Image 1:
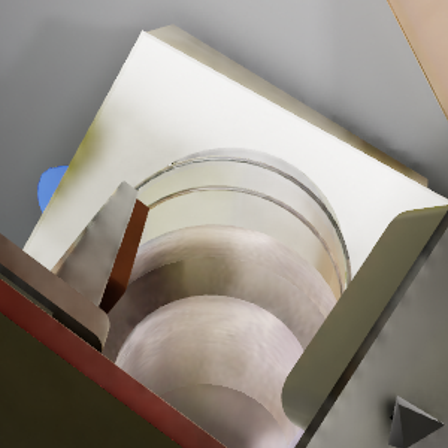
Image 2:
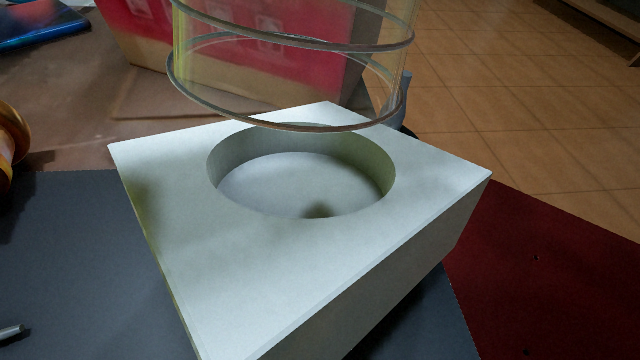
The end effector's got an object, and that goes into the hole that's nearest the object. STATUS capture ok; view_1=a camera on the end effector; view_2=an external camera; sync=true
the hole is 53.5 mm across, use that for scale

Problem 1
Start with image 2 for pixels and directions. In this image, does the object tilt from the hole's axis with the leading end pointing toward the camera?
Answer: No

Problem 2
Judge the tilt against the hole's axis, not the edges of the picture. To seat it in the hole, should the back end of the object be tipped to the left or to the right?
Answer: left

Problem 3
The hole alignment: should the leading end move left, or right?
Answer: Right

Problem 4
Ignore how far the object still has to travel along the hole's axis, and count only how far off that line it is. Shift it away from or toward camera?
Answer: Away

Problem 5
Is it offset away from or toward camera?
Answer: Toward

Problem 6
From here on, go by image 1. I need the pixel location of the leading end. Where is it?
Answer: [221, 279]

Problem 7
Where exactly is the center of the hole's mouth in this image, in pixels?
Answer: [229, 264]

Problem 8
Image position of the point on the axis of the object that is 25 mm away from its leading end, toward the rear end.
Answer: [216, 331]

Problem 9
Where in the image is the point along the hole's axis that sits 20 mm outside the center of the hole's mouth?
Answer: [238, 285]

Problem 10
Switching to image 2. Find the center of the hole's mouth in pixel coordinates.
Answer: [303, 156]

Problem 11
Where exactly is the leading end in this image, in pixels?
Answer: [293, 73]

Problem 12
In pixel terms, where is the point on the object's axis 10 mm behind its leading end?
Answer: [297, 26]

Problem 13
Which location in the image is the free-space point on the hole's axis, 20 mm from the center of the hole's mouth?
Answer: [306, 87]

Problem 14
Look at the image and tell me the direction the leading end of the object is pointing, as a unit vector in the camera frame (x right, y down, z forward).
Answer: [-0.16, 0.73, 0.67]

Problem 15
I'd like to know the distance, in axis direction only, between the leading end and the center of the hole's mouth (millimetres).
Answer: 23.6

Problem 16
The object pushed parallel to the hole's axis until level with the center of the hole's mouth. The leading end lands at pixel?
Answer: [291, 160]

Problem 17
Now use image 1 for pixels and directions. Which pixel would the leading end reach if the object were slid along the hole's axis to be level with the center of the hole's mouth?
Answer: [213, 255]

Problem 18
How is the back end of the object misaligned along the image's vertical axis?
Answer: Tilted down

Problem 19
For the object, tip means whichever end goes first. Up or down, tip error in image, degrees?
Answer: Up 8°

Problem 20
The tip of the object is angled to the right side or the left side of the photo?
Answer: It is angled to the right side.

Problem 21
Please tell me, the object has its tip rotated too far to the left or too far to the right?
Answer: Too far to the right.

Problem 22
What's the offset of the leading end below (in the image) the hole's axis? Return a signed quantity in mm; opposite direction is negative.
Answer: -2.2

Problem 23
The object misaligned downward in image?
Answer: No
